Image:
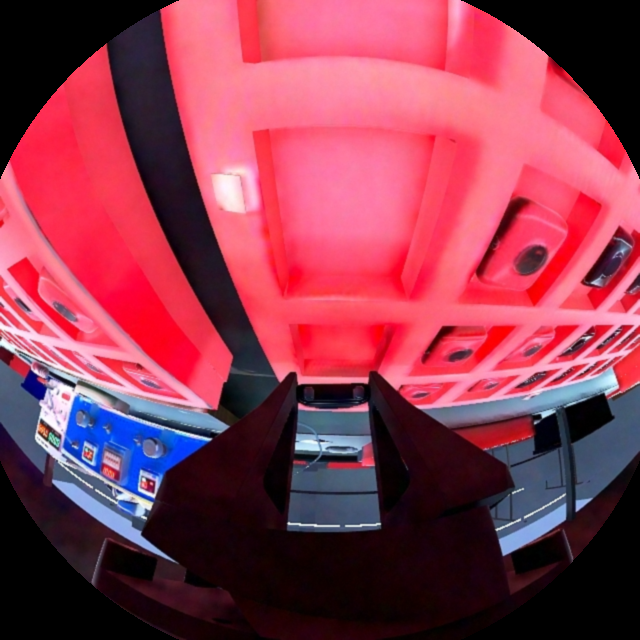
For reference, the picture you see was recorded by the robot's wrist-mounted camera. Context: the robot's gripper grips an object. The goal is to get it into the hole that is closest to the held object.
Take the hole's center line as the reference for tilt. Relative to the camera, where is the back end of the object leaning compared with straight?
Away from the camera
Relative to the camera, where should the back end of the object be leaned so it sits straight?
Toward the camera
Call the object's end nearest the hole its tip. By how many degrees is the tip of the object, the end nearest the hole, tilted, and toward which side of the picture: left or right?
2° to the left
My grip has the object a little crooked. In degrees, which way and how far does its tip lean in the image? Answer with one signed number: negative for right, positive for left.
2°
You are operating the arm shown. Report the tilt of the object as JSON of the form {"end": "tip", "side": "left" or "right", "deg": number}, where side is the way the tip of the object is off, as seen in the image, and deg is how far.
{"end": "tip", "side": "left", "deg": 2}
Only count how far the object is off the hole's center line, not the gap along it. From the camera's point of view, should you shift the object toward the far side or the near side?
The near side
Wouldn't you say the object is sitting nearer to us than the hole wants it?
No
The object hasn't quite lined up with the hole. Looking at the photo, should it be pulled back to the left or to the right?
It should be pulled back to the right.
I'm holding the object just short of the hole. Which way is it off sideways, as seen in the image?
Left.
